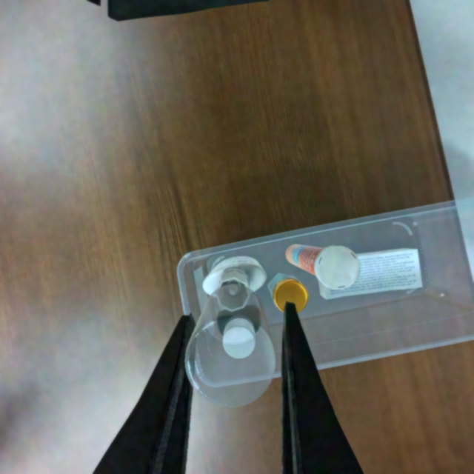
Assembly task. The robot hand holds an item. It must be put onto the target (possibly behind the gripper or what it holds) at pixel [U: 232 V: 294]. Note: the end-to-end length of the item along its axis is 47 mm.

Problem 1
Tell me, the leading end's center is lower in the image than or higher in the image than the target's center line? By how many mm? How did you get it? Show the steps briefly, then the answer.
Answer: Leading end at (233, 314), target at (232, 294)
Gap along the axis ≈ 51.3 mm
Pushed straight on, it lands at (235, 290)
Its miss has a component of 3.5 px toward the top of the picture
Scale that way ≈ 1.34 px/mm
Offset = 3.5 / 1.34 = 2.6 mm
=> 2.6 mm higher
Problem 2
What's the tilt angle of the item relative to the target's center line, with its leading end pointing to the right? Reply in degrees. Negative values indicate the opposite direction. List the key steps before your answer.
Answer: Leading end at (233, 314)
30 mm back along its center line: (231, 339)
If it were straight, that would be at (231, 339)
The difference has a component of 0.3 px to the right
At about 2.55 px/mm, that's 0.3 / 2.55 = 0.1 mm
Its tail end leans asin(0.1 / 30) = 0° that way
=> 0
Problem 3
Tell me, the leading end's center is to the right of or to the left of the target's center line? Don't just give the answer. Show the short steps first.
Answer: Leading end at (233, 314), target at (232, 294)
Gap along the axis ≈ 51.3 mm
Pushed straight on, it lands at (235, 290)
Its miss has a component of 3.2 px to the right
Scale that way ≈ 1.34 px/mm
Offset = 3.2 / 1.34 = 2.4 mm
=> right
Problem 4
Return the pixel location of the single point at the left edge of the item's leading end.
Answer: (203, 313)
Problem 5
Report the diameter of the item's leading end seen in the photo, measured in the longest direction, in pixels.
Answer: 60
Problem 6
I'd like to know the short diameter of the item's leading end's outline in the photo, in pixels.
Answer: 60
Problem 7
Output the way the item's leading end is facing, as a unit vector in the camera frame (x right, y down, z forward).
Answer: [0.01, 0.00, 1.00]
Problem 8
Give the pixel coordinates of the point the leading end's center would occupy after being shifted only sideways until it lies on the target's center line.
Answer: (229, 319)
